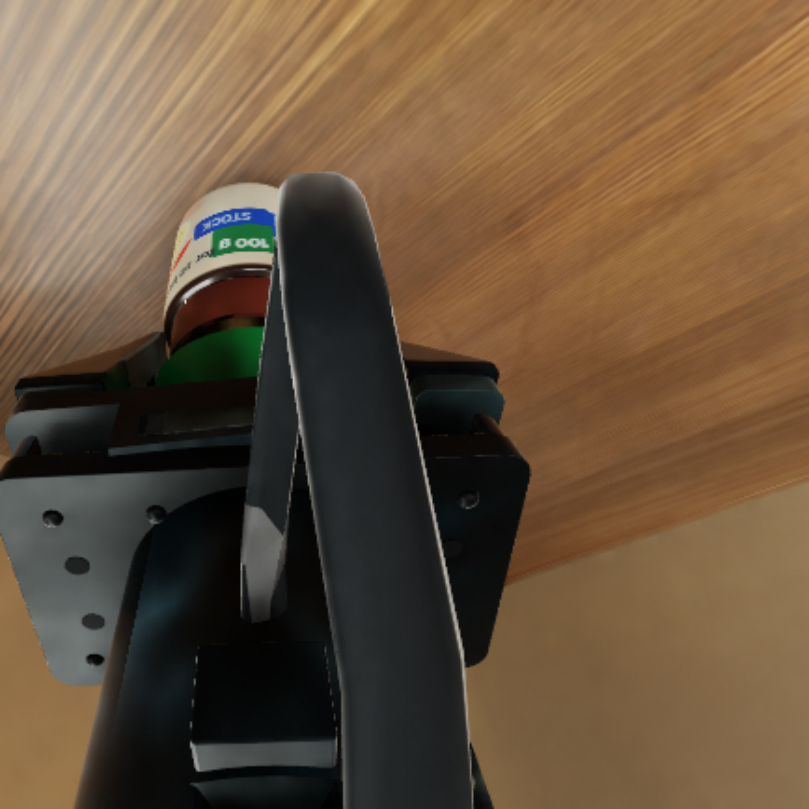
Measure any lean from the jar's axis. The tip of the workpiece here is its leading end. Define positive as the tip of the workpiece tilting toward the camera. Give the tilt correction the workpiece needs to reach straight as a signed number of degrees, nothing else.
-3
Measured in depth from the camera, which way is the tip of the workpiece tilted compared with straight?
Toward the camera
